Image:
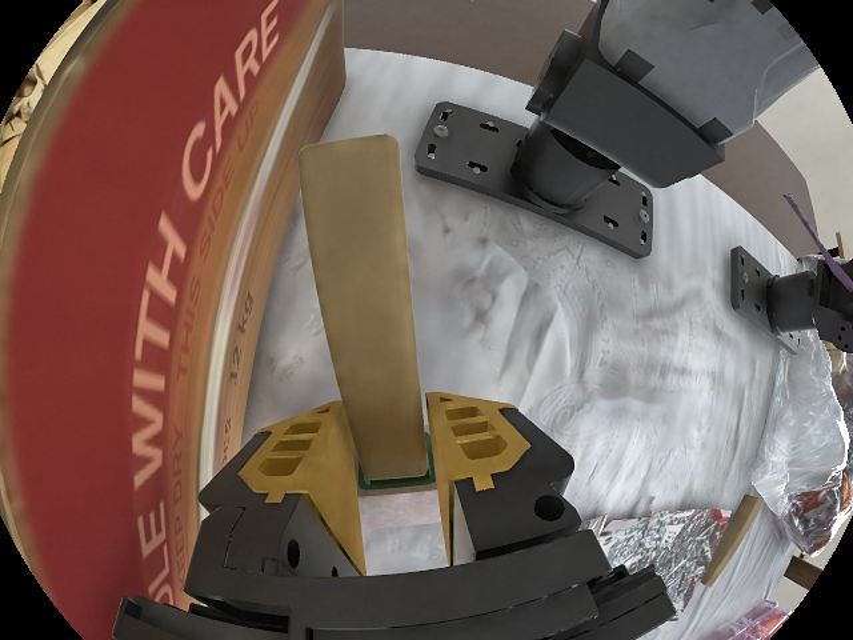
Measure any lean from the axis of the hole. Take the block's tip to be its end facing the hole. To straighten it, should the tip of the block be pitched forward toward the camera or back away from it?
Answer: The tip should be pitched back away from the camera.
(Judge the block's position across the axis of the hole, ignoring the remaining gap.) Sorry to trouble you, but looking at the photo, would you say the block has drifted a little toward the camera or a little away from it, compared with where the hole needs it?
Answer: toward
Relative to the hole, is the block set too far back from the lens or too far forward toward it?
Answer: Too far forward toward the lens, 3.9 mm.
